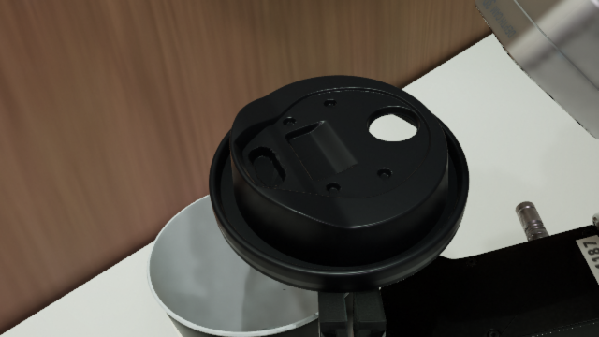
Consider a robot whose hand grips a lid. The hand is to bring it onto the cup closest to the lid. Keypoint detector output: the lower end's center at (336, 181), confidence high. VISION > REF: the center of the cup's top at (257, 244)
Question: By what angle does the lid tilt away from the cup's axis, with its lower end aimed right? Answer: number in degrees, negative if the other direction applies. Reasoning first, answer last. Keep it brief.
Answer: Lower end at (336, 181)
20 mm back along its center line: (335, 141)
If it were straight, that would be at (334, 133)
The difference has a component of 0.7 px left
At about 2.99 px/mm, that's 0.7 / 2.99 = 0.2 mm
Its top leans asin(0.2 / 20) = 1° that way, so its lower end points right
Final answer: 1
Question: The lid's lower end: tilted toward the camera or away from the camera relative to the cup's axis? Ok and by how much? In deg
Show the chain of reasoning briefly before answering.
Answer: If it were straight, the lid would be seen about 54° from end-on
It's seen about 41° from end-on
Its top leans 54 - 41 = 13° toward the camera, so its lower end points away from the camera
Final answer: Away, 13°
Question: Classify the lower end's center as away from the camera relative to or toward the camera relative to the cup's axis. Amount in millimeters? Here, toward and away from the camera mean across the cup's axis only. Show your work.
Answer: Lower end at (336, 181), cup at (257, 244)
Gap along the axis ≈ 31.1 mm
Pushed straight on, it lands at (339, 246)
Its miss has a component of 10.5 px toward the camera
Scale that way ≈ 1.71 px/mm
Offset = 10.5 / 1.71 = 6.1 mm
Final answer: Toward, 6.1 mm
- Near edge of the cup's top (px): (257, 334)
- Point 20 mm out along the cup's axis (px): (250, 205)
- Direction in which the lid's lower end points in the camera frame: [0.07, 0.68, 0.73]
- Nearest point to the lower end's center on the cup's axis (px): (246, 181)
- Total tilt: 13°
